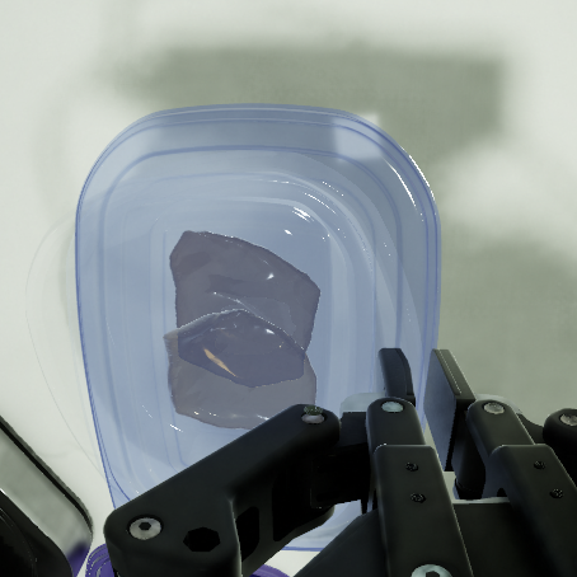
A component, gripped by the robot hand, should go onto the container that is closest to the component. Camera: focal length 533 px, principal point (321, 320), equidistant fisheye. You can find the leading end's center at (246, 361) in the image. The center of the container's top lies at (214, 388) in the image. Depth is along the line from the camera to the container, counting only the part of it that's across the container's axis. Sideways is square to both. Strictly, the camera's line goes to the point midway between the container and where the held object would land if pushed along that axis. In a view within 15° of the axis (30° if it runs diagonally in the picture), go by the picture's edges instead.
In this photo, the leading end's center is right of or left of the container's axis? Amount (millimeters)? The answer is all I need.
right, 7.0 mm
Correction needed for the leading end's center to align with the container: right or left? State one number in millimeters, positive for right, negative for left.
-7.0
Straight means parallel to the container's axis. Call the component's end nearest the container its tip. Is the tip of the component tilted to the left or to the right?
The tip is tilted to the right.
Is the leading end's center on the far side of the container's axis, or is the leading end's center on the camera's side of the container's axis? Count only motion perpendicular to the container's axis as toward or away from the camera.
camera's side
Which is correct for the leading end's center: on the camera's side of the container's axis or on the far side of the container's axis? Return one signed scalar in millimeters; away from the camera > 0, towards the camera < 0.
-23.1
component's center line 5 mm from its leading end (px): (242, 367)
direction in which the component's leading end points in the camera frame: [0.08, -0.33, 0.94]
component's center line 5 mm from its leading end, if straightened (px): (243, 368)
